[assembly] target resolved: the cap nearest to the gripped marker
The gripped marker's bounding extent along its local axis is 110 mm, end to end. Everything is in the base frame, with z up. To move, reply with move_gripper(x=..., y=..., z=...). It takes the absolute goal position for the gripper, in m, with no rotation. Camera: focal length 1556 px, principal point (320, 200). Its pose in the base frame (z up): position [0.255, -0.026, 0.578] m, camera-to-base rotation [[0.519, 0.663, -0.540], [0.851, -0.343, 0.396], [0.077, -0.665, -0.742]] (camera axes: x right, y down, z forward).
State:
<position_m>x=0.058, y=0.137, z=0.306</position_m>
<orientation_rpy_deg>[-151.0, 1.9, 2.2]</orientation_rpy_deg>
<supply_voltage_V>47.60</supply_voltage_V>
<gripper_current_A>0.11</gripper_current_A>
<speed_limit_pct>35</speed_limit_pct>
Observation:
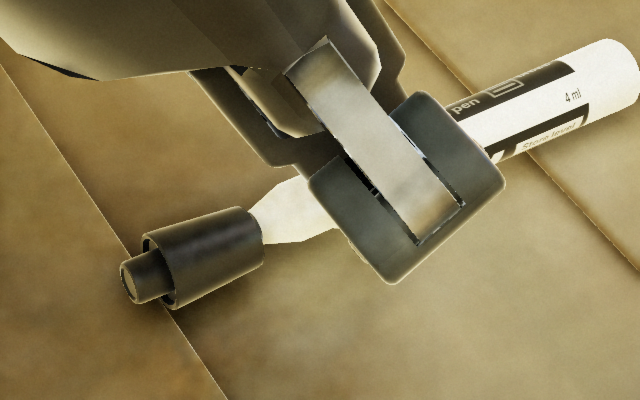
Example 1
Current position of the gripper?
x=0.058, y=0.137, z=0.306
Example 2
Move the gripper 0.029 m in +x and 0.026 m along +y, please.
move_gripper(x=0.087, y=0.163, z=0.306)
